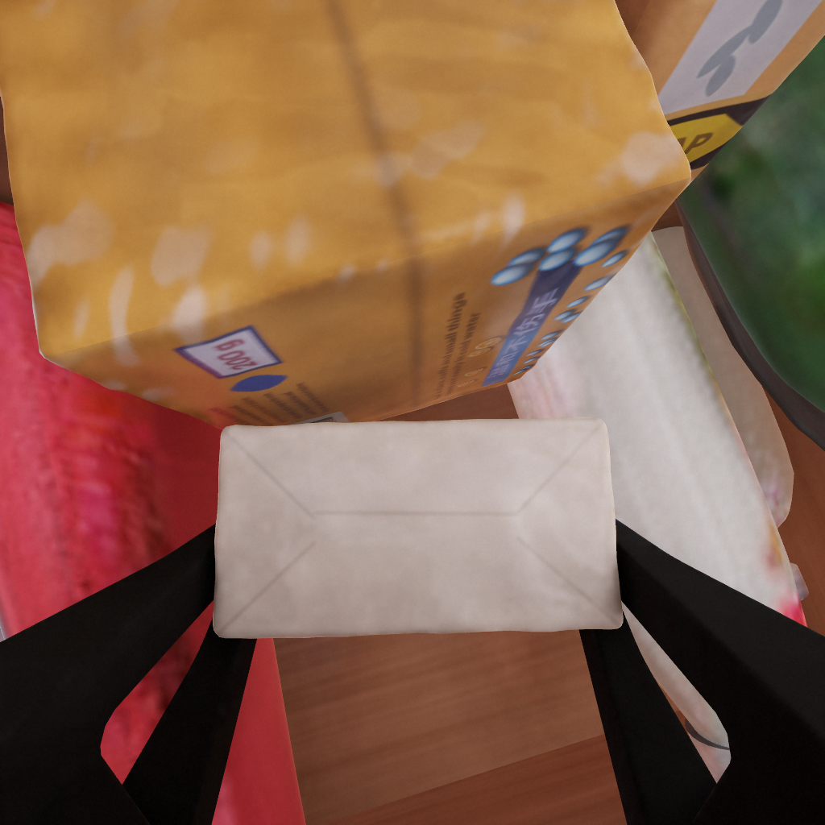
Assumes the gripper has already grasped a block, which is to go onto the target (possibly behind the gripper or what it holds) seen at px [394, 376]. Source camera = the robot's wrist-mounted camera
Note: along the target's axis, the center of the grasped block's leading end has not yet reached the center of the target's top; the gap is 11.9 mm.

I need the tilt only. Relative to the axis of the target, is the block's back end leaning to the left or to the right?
Left
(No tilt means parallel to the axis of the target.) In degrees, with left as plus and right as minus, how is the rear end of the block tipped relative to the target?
+15.4°
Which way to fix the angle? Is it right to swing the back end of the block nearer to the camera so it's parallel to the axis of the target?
Yes
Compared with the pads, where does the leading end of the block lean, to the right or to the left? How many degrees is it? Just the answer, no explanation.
0.8° left
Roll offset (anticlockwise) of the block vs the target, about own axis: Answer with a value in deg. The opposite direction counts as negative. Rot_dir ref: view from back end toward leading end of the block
1.2
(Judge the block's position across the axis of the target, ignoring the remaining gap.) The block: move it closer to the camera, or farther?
Closer
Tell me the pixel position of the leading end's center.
[413, 435]
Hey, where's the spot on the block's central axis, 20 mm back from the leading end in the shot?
[415, 516]
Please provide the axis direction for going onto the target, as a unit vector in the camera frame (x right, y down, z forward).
[-0.29, -0.94, 0.18]
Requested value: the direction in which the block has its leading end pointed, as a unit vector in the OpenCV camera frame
[-0.02, -0.99, 0.15]
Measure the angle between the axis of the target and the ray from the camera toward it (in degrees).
74.8
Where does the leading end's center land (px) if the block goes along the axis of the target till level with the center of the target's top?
[400, 391]
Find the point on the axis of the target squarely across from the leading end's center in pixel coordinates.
[409, 426]
